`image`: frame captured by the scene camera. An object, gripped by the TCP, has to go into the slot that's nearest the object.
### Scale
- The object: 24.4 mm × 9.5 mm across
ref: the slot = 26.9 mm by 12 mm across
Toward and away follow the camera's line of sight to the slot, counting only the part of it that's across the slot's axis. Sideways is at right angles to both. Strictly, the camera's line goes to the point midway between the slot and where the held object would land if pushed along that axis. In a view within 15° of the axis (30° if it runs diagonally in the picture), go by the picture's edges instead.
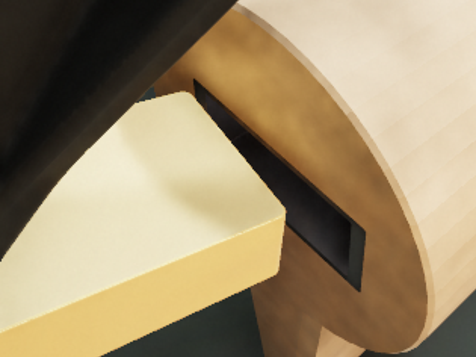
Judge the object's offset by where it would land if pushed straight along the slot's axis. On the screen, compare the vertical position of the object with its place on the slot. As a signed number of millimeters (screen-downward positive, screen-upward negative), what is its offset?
-3.7 mm
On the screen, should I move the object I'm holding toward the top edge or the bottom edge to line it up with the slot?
bottom
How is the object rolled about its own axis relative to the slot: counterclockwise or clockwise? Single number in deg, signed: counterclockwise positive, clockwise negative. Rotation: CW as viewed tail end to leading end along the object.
5.3
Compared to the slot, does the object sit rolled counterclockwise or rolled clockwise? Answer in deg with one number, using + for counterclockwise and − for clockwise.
5.3
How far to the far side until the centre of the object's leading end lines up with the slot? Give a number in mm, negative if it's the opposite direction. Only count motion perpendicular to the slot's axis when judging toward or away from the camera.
2.2
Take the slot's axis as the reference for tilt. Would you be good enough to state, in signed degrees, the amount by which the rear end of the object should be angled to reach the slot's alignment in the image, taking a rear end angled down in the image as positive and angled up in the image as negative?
+13.7°
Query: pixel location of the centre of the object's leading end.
(233, 177)
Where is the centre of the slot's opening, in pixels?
(276, 184)
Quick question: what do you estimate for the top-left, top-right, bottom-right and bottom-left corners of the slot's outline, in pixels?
(205, 92), (351, 223), (347, 277), (212, 151)
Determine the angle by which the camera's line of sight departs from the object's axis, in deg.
69.1°
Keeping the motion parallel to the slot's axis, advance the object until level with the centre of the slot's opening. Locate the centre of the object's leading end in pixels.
(264, 156)
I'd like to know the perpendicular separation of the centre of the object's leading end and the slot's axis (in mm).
4.3 mm
